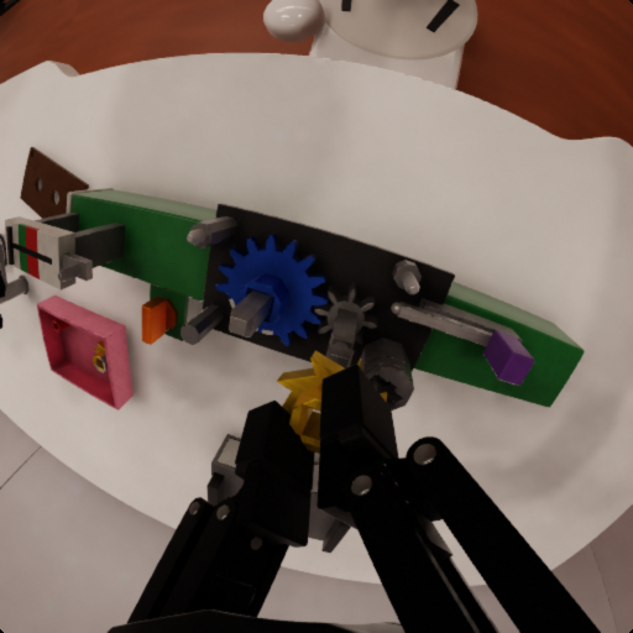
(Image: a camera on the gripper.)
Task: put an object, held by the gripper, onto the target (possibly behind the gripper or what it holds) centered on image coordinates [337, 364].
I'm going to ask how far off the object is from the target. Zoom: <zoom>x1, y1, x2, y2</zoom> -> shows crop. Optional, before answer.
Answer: <zoom>260, 320, 410, 470</zoom>
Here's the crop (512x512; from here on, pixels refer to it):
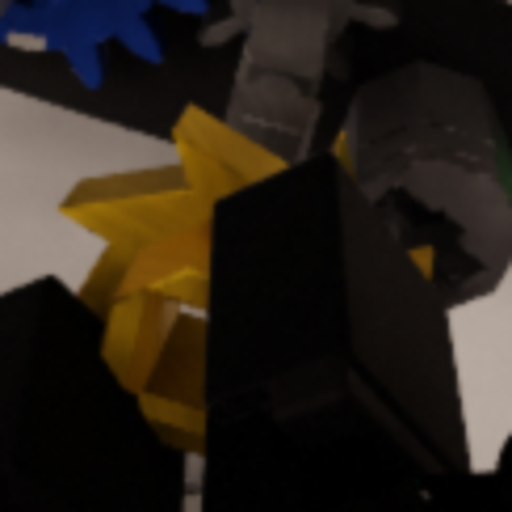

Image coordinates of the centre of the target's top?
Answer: (263,151)

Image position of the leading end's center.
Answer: (244,277)

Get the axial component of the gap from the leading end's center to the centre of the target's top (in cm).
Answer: 1.05 cm

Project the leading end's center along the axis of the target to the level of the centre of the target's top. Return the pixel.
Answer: (258,206)

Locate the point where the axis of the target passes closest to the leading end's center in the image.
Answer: (249,220)

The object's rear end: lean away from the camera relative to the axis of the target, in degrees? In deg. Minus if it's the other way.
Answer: -7

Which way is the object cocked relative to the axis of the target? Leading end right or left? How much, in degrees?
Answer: Right, 5 deg

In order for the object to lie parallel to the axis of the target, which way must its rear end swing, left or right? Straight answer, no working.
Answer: Right

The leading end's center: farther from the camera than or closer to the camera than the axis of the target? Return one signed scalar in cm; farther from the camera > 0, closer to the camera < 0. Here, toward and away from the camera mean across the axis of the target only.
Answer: 0.58
